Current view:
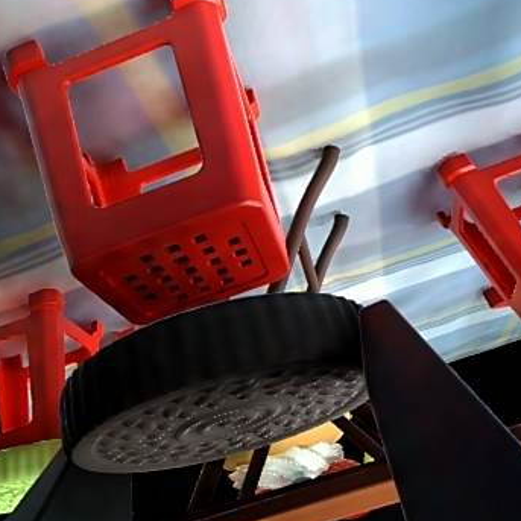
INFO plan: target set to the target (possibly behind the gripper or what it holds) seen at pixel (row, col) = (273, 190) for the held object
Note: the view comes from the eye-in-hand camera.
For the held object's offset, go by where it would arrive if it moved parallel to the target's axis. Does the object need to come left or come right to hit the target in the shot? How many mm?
Left, 0.6 mm

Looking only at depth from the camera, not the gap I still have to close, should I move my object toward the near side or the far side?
Toward the near side.

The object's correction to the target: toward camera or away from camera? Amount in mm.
Toward camera, 5.3 mm.
